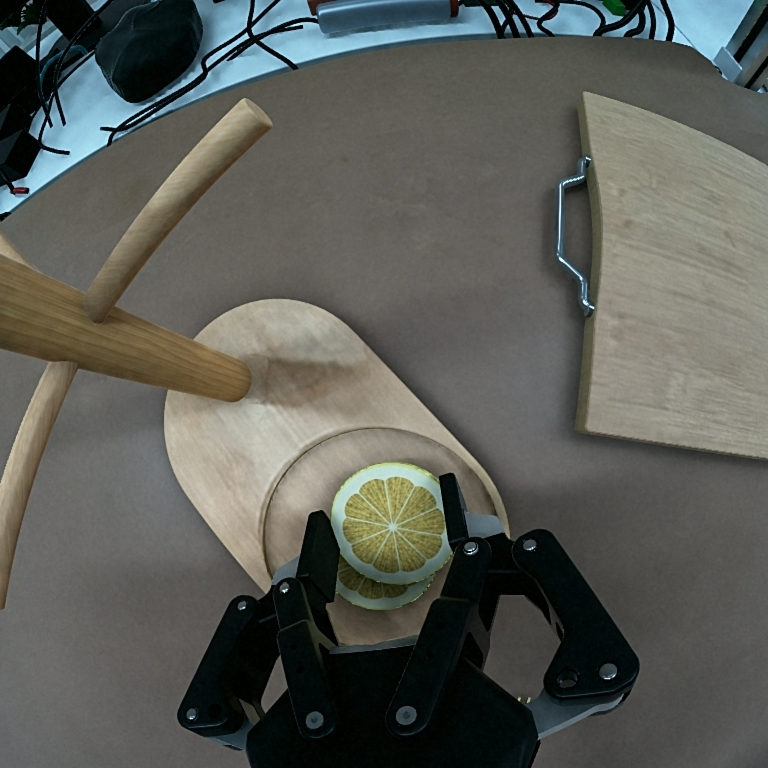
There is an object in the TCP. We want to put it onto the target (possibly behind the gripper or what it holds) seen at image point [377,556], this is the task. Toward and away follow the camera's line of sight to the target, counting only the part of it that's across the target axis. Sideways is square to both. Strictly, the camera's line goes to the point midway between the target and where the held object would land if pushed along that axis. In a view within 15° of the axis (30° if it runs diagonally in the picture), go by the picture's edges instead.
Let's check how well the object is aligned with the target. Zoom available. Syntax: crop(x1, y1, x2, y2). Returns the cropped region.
crop(180, 330, 550, 700)
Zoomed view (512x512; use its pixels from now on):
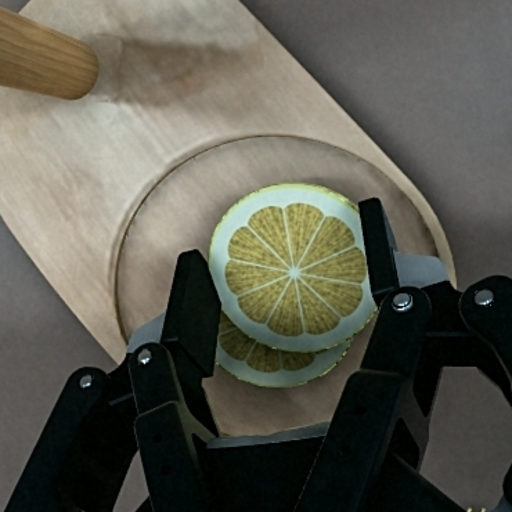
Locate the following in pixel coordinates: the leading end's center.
(296, 268)
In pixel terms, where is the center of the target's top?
(273, 313)
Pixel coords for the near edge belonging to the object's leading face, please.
(328, 188)
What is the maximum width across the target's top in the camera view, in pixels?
169
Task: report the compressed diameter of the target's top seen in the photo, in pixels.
155
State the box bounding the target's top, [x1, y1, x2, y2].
[190, 231, 357, 388]
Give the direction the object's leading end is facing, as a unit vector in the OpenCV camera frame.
[0.20, 0.02, 0.98]
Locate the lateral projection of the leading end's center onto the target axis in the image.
(270, 319)
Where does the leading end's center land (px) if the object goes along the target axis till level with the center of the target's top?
(298, 264)
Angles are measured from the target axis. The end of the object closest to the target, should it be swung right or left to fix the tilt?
It should be swung left.
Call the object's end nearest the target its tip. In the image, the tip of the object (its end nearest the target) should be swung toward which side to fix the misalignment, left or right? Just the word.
left
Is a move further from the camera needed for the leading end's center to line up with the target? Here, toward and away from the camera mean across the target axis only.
Yes
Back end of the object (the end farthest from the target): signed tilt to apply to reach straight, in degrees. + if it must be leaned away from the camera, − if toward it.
-7°
